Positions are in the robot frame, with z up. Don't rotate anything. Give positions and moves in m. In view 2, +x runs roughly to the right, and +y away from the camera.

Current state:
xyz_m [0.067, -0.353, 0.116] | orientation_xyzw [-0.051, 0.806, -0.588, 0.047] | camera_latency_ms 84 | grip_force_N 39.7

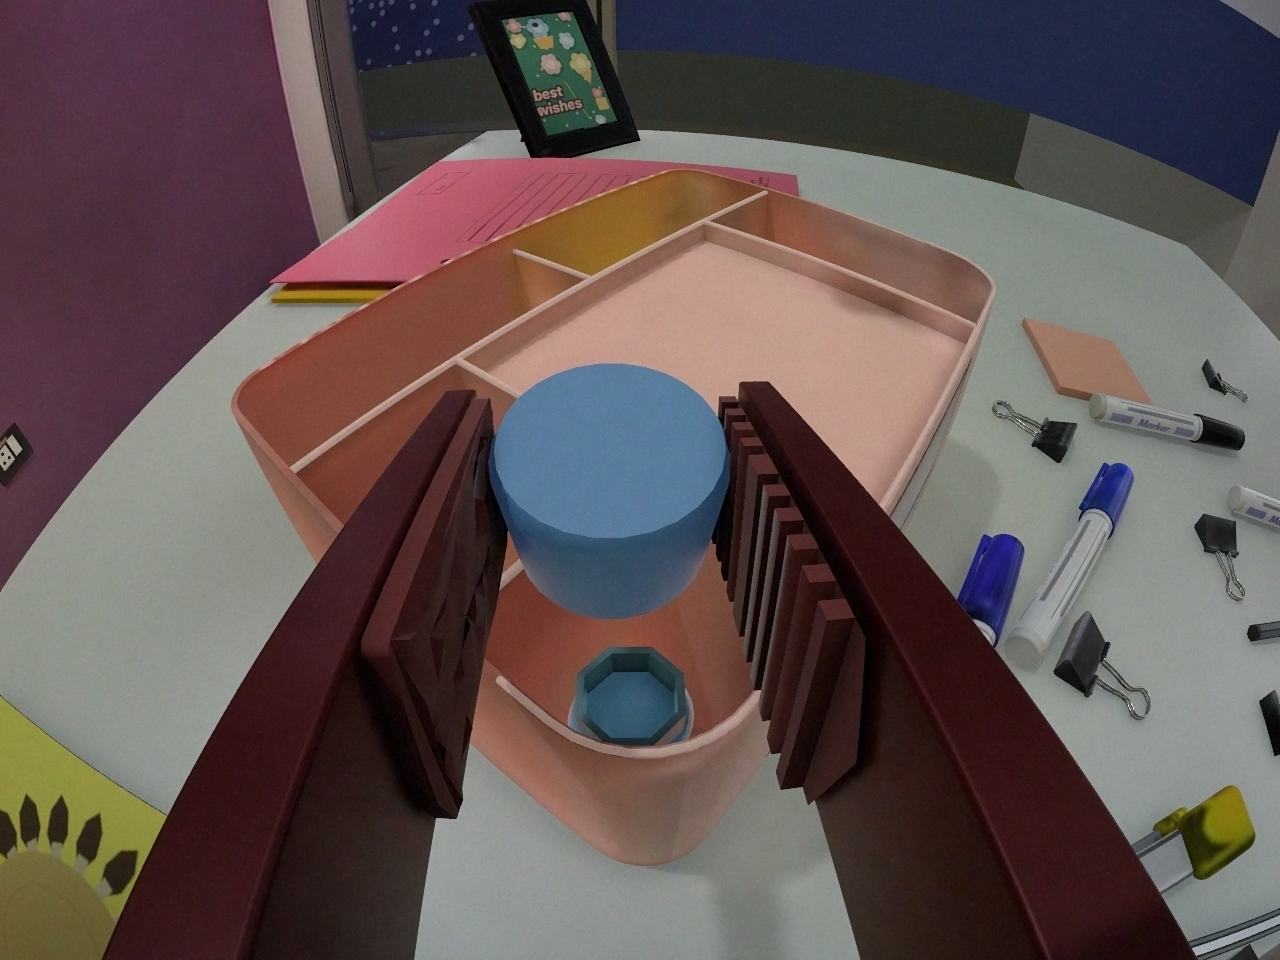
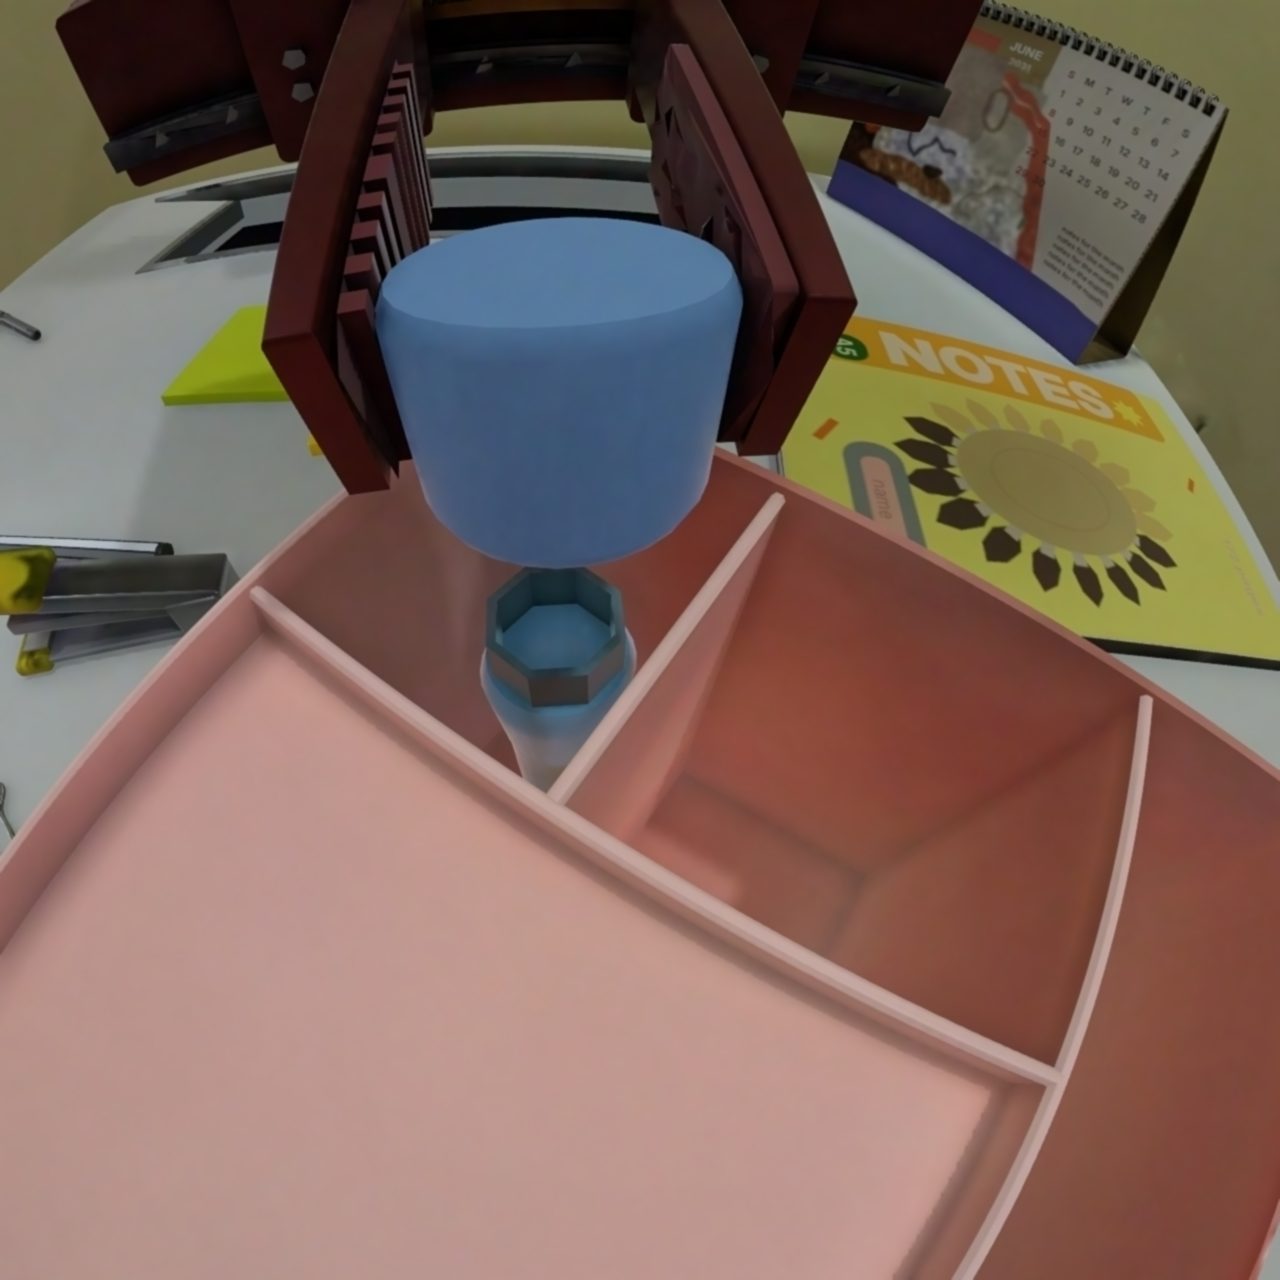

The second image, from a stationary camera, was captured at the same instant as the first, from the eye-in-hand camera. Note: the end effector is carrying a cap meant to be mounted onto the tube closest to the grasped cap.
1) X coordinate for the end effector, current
0.067

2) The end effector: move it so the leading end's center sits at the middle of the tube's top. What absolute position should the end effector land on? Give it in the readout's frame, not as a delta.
[0.064, -0.345, 0.082]

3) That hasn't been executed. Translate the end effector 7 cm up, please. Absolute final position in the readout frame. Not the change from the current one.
[0.067, -0.353, 0.186]
